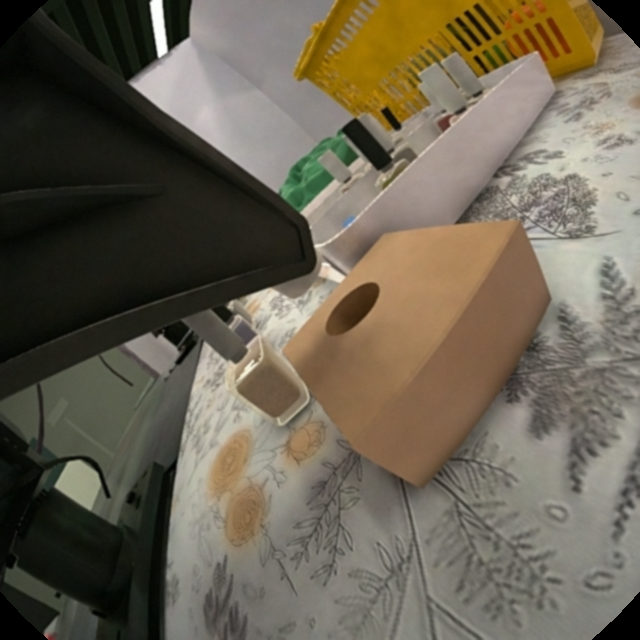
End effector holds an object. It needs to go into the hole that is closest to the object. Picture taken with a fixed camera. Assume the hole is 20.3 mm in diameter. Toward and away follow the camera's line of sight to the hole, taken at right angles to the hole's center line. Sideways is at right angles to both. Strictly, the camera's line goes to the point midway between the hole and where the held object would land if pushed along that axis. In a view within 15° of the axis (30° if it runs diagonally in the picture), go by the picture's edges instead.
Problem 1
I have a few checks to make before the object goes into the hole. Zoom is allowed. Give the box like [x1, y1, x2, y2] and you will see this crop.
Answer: [270, 220, 430, 380]
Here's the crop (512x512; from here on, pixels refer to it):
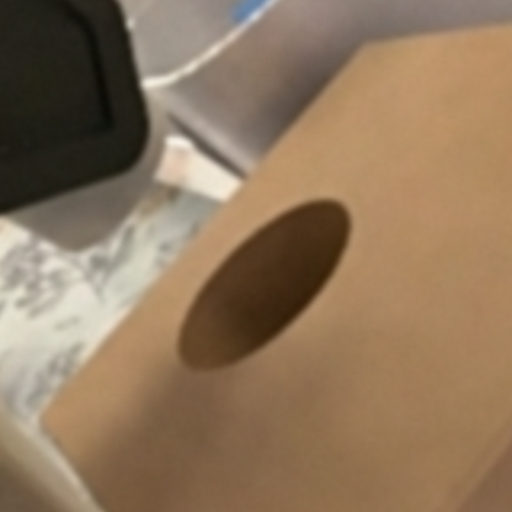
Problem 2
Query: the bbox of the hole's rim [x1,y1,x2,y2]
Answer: [177, 198, 351, 371]
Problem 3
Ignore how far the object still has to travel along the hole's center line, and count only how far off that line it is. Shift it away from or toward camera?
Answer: Away
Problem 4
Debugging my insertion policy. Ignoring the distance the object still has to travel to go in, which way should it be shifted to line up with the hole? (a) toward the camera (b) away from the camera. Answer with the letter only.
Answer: b
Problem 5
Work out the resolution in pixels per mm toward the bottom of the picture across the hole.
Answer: 11.1
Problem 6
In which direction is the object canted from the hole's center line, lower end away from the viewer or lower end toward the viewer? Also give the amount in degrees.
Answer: 15° away
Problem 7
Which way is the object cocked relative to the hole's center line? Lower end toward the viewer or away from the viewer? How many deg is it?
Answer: 15° away
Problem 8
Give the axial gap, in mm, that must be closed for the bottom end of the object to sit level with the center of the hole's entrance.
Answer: 17 mm
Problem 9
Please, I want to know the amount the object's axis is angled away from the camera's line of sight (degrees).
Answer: 63
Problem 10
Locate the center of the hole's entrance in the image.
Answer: (260, 281)
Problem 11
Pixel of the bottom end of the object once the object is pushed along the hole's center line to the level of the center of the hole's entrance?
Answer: (244, 306)
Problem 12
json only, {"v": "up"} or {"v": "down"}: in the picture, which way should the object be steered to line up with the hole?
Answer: {"v": "up"}
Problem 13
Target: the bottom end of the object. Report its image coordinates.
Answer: (108, 173)
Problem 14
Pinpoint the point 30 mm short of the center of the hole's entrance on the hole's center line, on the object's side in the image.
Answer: (17, 41)
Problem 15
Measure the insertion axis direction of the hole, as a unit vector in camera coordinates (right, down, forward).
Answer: [0.68, 0.63, 0.36]
